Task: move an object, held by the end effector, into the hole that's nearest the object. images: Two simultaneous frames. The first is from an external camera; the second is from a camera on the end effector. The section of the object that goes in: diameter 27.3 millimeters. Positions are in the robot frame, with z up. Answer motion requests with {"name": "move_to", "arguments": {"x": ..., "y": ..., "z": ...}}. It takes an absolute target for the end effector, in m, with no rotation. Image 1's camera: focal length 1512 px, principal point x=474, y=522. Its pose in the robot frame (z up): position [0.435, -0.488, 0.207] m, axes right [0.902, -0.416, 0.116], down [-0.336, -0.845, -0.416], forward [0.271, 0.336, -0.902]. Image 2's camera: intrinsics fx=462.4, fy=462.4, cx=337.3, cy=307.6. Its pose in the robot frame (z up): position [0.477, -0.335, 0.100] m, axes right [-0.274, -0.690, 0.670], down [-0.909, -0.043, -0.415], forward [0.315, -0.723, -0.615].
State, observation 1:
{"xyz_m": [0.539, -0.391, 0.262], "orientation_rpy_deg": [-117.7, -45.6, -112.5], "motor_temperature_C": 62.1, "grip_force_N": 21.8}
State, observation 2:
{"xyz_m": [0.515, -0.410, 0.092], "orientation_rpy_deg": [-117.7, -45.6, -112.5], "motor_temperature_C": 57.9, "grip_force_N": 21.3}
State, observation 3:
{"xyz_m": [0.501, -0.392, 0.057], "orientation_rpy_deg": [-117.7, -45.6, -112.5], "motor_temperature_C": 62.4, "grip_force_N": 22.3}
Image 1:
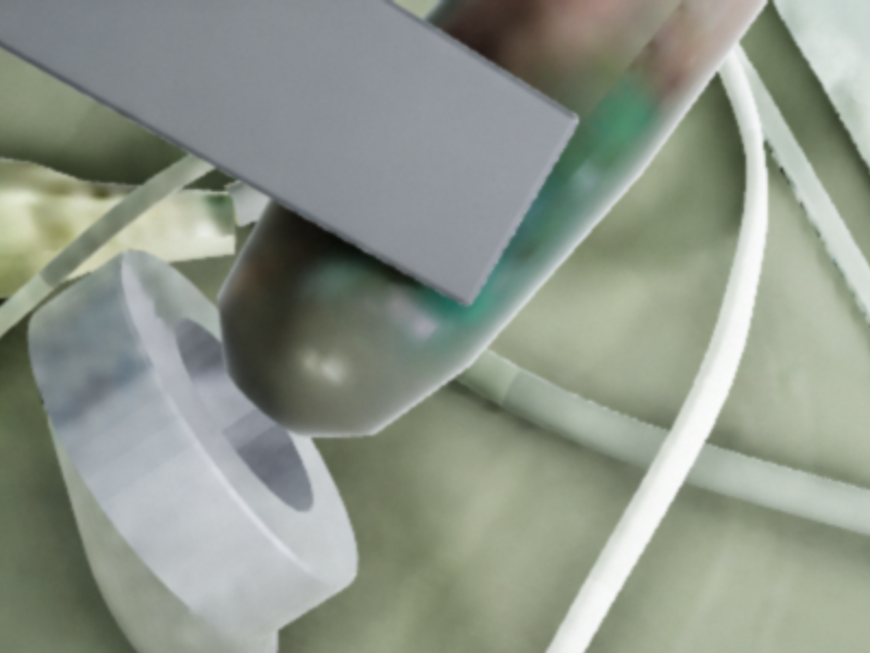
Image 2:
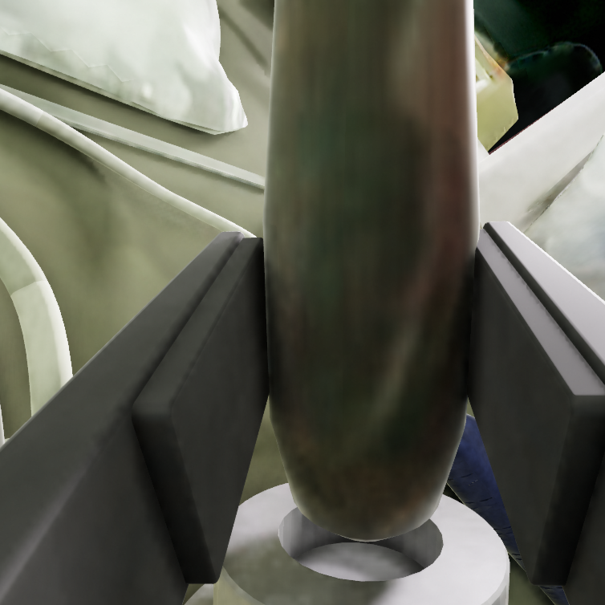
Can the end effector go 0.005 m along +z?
{"name": "move_to", "arguments": {"x": 0.501, "y": -0.392, "z": 0.062}}
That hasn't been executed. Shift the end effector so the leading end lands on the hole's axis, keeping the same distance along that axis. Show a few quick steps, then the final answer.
Now at [0.501, -0.392, 0.057]
Move by [0.000, 0.000, -0.001]
x: 0.501 + 0.000 = 0.501
y: -0.392 + 0.000 = -0.392
z: 0.057 - 0.001 = 0.056
Answer: {"name": "move_to", "arguments": {"x": 0.501, "y": -0.392, "z": 0.056}}
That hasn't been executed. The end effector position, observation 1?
[0.539, -0.391, 0.262]
